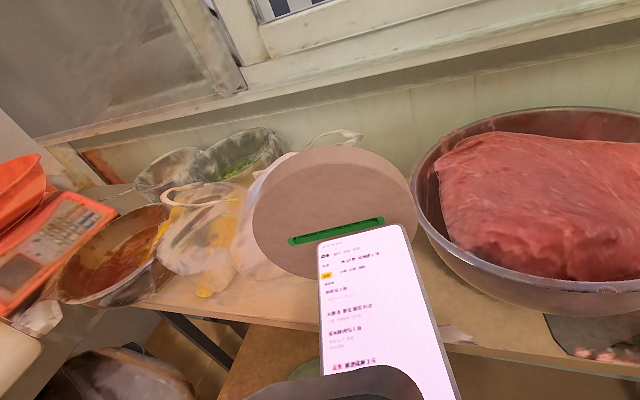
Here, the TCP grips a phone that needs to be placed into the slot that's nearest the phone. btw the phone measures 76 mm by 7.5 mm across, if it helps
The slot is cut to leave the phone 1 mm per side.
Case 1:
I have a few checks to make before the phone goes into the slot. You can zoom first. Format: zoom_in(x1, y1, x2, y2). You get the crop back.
zoom_in(220, 140, 480, 400)
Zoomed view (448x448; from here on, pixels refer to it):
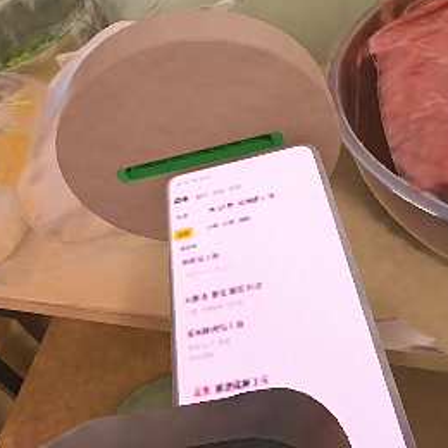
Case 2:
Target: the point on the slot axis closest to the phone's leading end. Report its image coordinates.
[198, 166]
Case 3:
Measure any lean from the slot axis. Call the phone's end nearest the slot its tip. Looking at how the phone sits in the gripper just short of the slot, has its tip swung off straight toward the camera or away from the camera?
Its tip has swung 2° toward the camera.
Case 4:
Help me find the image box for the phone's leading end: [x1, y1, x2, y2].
[170, 140, 309, 182]
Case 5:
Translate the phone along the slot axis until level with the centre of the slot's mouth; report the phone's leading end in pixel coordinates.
[237, 153]
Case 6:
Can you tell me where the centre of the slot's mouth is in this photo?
[197, 157]
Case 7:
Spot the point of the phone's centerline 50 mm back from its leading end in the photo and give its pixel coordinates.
[254, 248]
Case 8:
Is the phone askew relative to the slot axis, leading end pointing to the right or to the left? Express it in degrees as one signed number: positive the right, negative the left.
-1
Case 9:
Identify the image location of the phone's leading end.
[239, 162]
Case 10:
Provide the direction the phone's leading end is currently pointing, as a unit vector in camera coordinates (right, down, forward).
[-0.04, -0.65, 0.76]
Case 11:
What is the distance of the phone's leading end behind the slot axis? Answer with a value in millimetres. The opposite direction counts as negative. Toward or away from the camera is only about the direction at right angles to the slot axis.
-0.8
